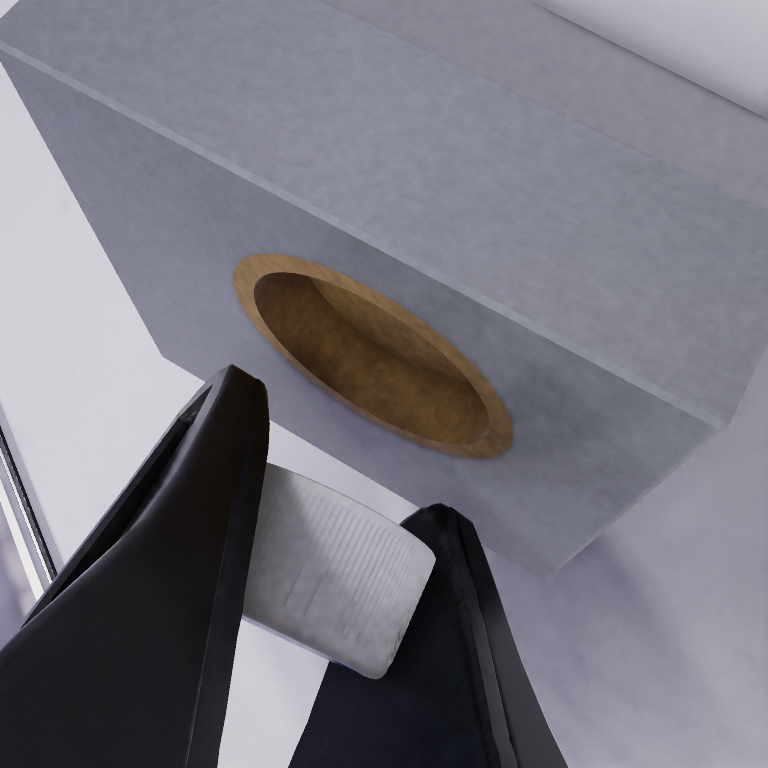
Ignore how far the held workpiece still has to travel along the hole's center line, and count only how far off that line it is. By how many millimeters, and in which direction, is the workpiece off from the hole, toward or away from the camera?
8 mm away from the camera

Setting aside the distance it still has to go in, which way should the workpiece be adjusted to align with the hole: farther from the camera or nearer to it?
Nearer

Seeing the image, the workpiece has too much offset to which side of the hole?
The right

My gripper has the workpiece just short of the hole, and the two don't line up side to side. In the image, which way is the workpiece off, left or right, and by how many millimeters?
Right, 5 mm

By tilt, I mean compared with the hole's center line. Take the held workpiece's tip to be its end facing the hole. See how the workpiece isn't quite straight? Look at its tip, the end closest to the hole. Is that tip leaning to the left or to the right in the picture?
Left
